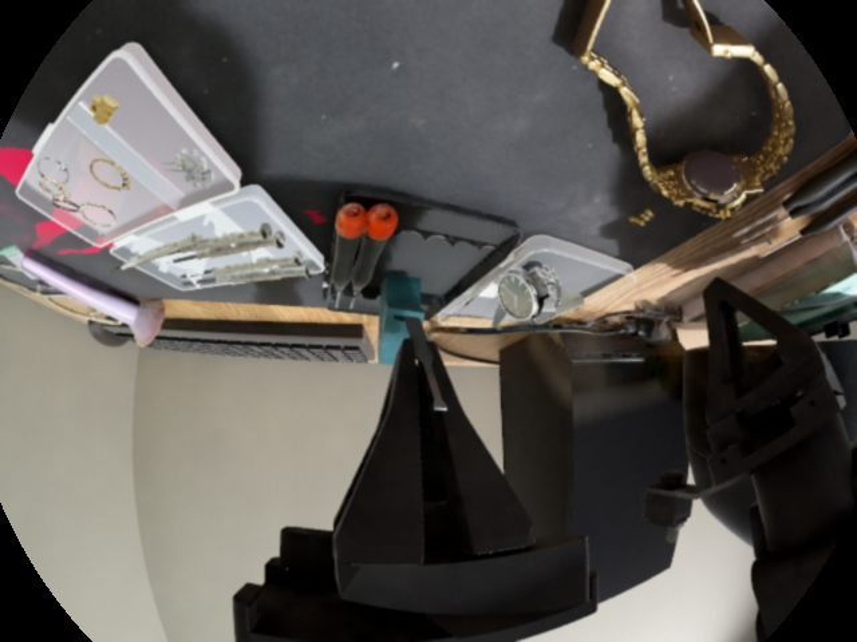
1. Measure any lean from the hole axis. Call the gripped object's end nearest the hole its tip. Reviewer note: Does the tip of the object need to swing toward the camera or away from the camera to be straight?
The tip needs to swing 6° away from the camera.
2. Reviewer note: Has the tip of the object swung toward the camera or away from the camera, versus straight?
The tip has swung 6° toward the camera.
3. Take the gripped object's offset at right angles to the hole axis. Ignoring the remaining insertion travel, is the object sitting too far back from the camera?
No.
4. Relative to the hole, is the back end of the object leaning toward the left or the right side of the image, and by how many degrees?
Toward the left side, 3 degrees
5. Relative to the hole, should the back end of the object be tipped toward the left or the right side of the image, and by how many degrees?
Toward the right side, 3 degrees
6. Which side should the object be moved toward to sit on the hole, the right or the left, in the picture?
left
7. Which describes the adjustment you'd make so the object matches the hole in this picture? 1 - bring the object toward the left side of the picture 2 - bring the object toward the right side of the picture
1
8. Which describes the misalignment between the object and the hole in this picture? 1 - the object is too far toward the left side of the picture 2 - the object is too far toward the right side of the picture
2
